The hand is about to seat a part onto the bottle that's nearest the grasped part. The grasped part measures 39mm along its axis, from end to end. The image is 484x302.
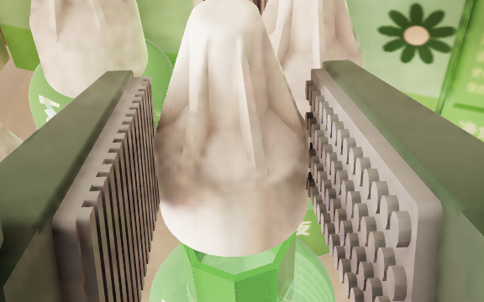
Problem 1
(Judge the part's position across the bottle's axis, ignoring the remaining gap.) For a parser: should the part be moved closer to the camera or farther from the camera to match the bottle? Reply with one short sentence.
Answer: It should be moved closer to the camera.
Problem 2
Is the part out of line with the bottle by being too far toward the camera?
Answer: No
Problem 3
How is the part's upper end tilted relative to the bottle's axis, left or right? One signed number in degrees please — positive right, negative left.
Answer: +0.6
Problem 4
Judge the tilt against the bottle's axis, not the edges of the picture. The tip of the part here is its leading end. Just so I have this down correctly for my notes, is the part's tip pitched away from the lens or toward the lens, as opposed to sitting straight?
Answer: Toward
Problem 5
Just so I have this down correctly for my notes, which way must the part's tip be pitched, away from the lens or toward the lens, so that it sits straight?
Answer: Away
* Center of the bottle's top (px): (236, 231)
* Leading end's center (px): (233, 200)
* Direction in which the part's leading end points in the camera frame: [0.06, 0.61, 0.79]
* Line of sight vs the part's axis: 42.9°
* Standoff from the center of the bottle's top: 2.4 mm
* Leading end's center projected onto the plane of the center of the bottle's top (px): (234, 208)
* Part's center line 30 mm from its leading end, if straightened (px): (225, 75)
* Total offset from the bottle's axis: 5.4 mm
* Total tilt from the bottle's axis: 4.7°
